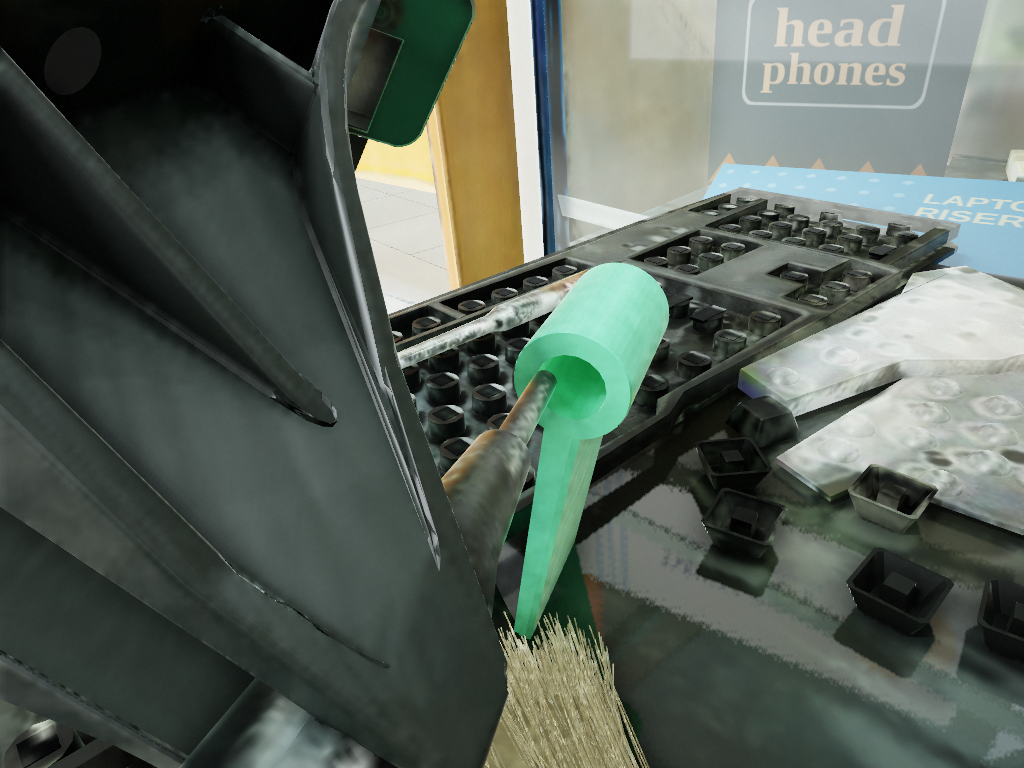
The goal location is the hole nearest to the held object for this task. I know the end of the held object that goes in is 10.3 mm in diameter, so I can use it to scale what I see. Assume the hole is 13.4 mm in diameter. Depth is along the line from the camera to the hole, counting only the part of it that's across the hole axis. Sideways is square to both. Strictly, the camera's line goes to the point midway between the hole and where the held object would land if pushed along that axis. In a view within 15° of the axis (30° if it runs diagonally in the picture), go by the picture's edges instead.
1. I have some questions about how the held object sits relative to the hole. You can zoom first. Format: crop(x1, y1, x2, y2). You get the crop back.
crop(390, 290, 610, 510)
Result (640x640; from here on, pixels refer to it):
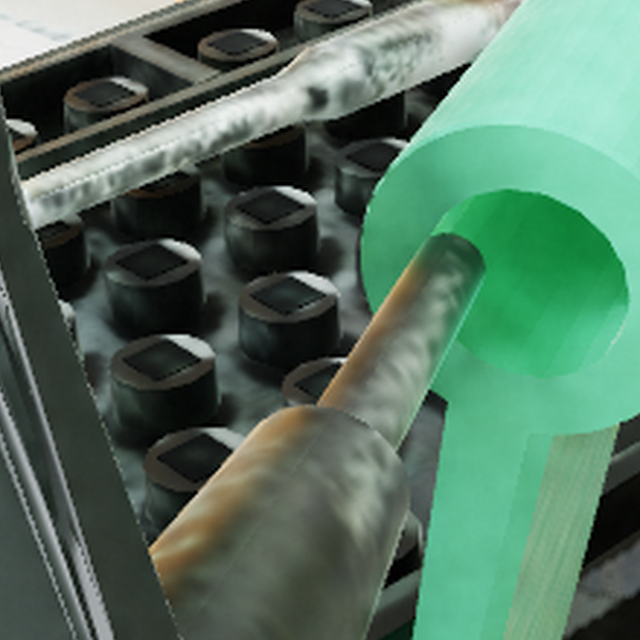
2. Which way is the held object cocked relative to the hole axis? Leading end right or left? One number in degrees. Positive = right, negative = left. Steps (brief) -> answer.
Leading end at (451, 264)
30 mm back along its center line: (281, 559)
If it were straight, that would be at (256, 546)
The difference has a component of 28.3 px right
At about 20.19 px/mm, that's 28.3 / 20.19 = 1.4 mm
Its tail end leans asin(1.4 / 30) = 3° that way, so its leading end points left
Answer: -3
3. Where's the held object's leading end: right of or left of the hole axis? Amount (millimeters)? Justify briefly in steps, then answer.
Leading end at (451, 264), hole at (525, 285)
Gap along the axis ≈ 2.9 mm
Pushed straight in, it lands at (466, 242)
Its miss has a component of 72.6 px left
Scale that way ≈ 16.1 px/mm
Offset = 72.6 / 16.1 = 4.5 mm
Answer: 4.5 mm left
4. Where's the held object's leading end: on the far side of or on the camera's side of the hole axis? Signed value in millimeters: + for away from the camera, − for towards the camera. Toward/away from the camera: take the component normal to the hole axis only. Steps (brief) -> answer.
Leading end at (451, 264), hole at (525, 285)
Gap along the axis ≈ 2.9 mm
Pushed straight in, it lands at (466, 242)
Its miss has a component of 3.4 px towards the camera
Scale that way ≈ 13.36 px/mm
Offset = 3.4 / 13.36 = 0.3 mm
Answer: -0.3
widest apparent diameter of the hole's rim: 214 px
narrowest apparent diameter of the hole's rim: 176 px
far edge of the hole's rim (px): (476, 357)
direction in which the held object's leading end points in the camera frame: [0.32, -0.49, 0.81]
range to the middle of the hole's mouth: 13.1 cm
